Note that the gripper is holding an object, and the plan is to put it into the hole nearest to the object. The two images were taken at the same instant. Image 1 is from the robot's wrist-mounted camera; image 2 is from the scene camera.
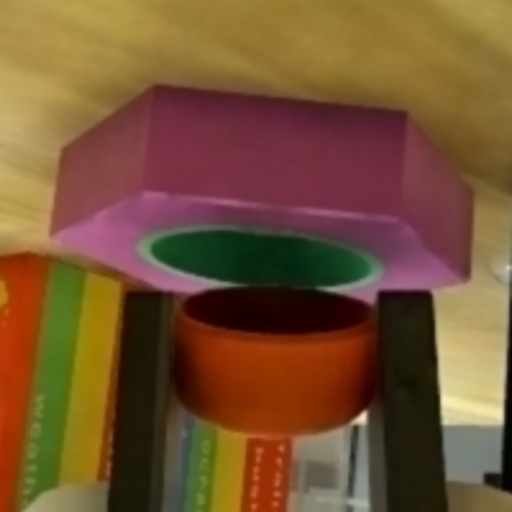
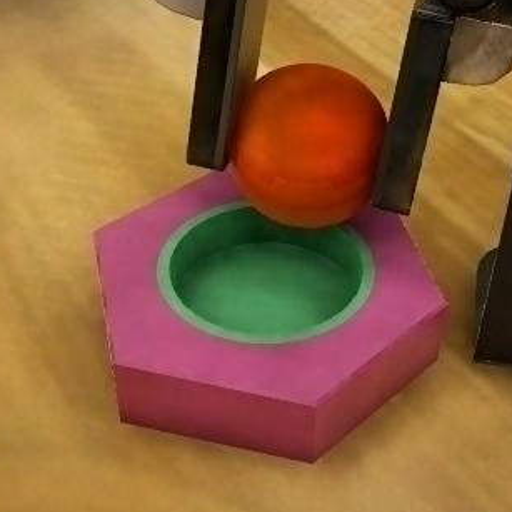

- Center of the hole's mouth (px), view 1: (260, 262)
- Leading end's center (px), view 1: (275, 308)
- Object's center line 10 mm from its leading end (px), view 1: (273, 377)
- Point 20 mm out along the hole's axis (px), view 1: (248, 386)
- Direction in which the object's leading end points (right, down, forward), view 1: [0.03, -0.97, -0.25]
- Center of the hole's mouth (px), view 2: (267, 265)
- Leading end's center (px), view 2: (309, 159)
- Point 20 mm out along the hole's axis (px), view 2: (269, 177)
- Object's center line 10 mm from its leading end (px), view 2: (309, 133)
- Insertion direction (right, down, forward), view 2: [-0.11, 0.77, 0.63]
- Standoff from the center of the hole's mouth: 11.1 mm
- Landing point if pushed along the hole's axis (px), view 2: (307, 205)
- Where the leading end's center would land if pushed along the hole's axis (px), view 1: (282, 230)
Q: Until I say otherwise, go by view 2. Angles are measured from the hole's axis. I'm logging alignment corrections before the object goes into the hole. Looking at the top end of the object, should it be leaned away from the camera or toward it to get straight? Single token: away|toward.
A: away
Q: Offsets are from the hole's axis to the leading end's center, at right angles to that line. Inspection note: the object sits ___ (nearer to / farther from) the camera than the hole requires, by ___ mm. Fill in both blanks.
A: Farther from, 18.3 mm
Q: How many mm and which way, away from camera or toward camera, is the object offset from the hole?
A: 18.3 mm away from the camera.
